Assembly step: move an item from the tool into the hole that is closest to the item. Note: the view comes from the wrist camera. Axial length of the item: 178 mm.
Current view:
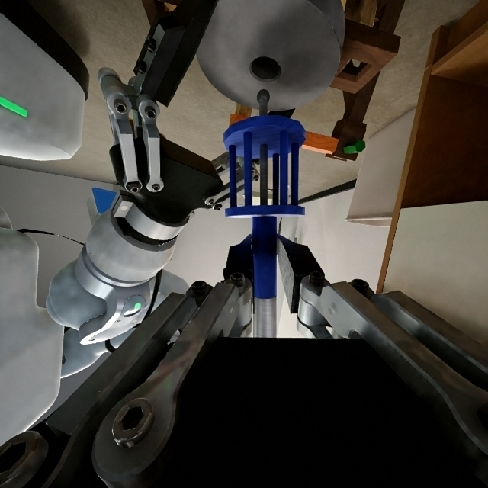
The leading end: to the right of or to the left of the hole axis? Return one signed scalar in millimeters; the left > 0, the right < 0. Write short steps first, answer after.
Leading end at (263, 90), hole at (265, 70)
Gap along the axis ≈ 8.2 mm
Pushed straight in, it lands at (265, 75)
Its miss has a component of 1.3 px to the right
Scale that way ≈ 1.69 px/mm
Offset = 1.3 / 1.69 = 0.8 mm
Answer: -0.8

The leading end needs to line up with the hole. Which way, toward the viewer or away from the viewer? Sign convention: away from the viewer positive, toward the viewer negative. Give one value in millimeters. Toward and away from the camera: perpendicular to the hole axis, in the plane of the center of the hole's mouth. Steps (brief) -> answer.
Leading end at (263, 90), hole at (265, 70)
Gap along the axis ≈ 8.2 mm
Pushed straight in, it lands at (265, 75)
Its miss has a component of 5.4 px away from the viewer
Scale that way ≈ 1.31 px/mm
Offset = 5.4 / 1.31 = 4.1 mm
Answer: -4.1
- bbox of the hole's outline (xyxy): [250, 57, 280, 81]
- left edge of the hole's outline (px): (250, 67)
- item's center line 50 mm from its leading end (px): (263, 175)
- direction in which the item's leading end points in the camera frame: [-0.02, -1.00, -0.10]
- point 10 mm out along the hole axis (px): (262, 88)
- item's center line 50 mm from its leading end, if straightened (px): (250, 173)
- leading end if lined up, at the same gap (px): (262, 85)
